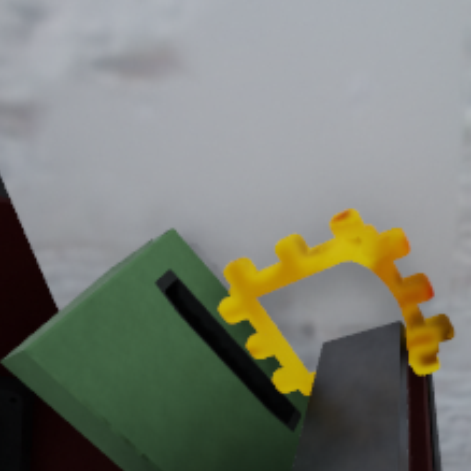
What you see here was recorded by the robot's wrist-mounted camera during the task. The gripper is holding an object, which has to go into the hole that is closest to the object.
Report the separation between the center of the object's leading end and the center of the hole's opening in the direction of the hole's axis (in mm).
8.5 mm
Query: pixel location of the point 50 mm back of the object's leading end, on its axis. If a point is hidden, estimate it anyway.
(415, 288)
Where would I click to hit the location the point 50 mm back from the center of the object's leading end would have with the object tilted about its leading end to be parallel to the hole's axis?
(397, 310)
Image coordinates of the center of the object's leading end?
(251, 350)
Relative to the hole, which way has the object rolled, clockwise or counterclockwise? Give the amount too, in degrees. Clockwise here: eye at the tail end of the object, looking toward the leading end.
counterclockwise, 2 deg
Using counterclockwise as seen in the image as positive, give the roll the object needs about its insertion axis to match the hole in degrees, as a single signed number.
-2
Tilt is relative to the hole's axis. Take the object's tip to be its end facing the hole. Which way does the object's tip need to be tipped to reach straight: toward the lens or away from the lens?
Away from the lens, by 18°.
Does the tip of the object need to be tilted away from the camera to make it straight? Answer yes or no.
yes
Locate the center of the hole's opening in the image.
(233, 355)
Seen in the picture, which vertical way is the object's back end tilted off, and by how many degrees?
Up, 5°
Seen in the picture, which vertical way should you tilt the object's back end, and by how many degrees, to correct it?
Down, 5°
